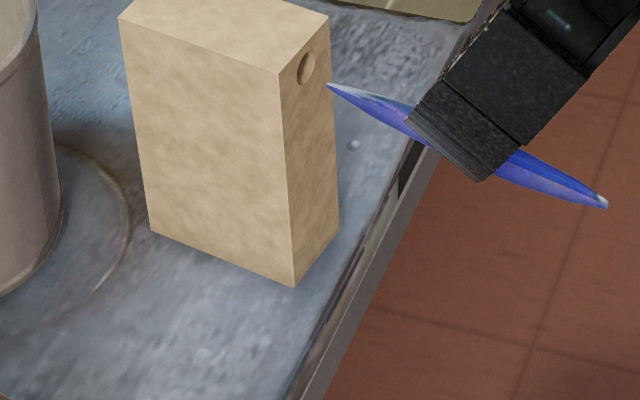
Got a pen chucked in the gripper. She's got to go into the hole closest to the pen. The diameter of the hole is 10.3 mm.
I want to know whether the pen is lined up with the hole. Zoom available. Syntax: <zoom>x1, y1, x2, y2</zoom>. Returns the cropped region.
<zoom>260, 0, 400, 140</zoom>
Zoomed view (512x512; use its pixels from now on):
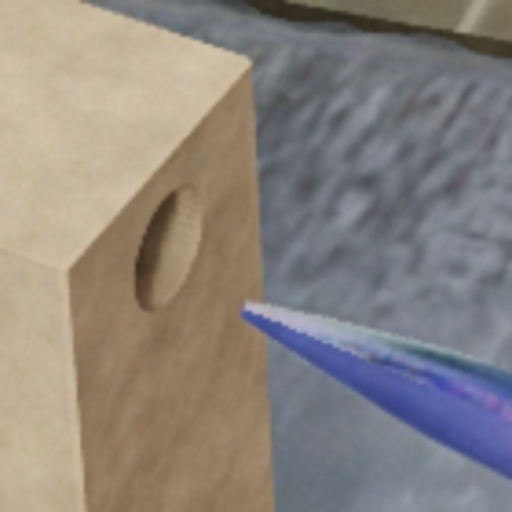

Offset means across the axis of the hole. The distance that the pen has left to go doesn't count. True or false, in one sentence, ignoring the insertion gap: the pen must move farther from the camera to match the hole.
False, it must not move farther from the camera.

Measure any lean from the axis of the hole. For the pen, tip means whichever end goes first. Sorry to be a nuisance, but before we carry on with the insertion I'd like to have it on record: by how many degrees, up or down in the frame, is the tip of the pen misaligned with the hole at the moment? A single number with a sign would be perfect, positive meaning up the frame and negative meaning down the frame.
+4°

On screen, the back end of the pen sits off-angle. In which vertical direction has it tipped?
Down

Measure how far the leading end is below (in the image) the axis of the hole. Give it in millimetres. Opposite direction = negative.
2.5

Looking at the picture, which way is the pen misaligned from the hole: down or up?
Down

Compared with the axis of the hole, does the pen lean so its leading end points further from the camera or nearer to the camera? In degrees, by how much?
Nearer, 7°

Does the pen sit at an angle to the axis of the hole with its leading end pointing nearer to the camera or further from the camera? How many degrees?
Nearer, 7°

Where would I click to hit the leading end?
(244, 309)

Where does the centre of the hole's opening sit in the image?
(168, 248)

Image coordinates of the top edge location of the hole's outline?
(190, 185)

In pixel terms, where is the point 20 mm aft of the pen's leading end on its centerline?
(474, 408)

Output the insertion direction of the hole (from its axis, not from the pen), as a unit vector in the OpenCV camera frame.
[-0.86, -0.33, 0.38]

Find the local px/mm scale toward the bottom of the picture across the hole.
13.0

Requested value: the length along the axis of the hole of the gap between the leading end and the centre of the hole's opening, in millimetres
6.9 mm

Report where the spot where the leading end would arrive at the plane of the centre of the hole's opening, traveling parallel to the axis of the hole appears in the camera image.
(166, 281)

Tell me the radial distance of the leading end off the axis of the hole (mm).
3.0 mm
